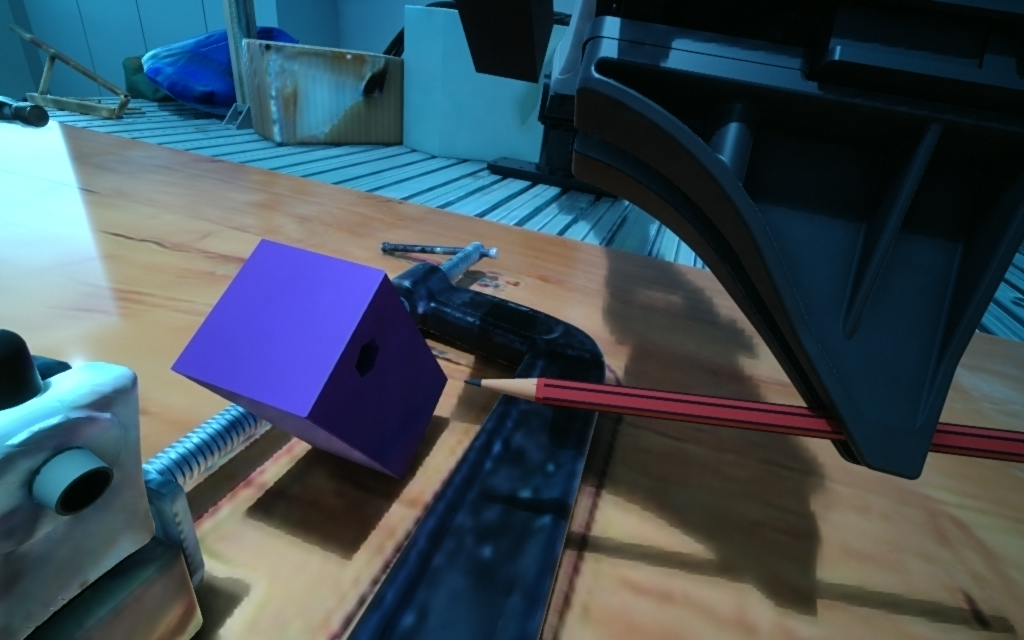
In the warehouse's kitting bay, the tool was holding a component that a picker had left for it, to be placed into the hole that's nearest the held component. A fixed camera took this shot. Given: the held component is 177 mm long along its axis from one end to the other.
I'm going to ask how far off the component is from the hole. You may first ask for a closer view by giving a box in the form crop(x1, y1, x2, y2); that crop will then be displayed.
crop(320, 270, 580, 530)
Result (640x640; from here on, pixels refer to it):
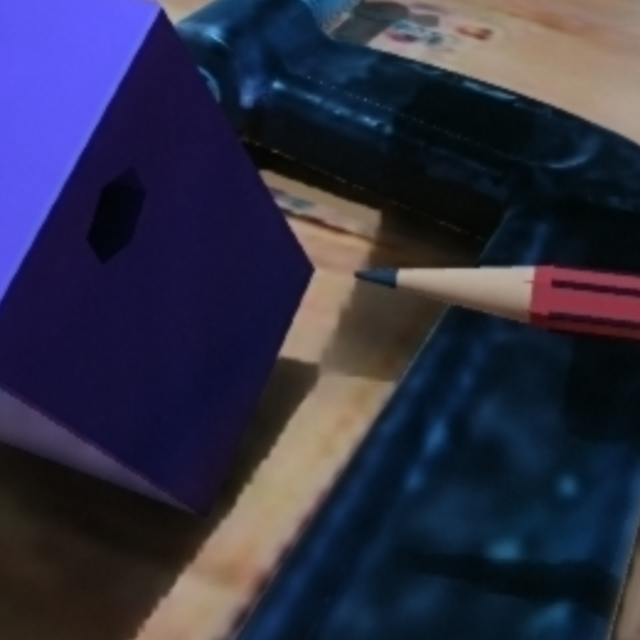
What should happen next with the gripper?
Swing the component's back end 10 degrees toward the bottom of the picture and 6 degrees to the near side, pivoting on its leading end. Move the component 2 mm toward the bottom of the picture and 3 mm to the near side. Then push it straight in.
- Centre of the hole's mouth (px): [117, 214]
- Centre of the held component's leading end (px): [354, 274]
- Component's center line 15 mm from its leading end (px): [487, 289]
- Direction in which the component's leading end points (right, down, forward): [-0.99, -0.10, 0.12]
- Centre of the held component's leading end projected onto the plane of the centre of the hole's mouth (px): [135, 206]
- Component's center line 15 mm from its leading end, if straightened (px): [480, 313]
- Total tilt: 12 degrees
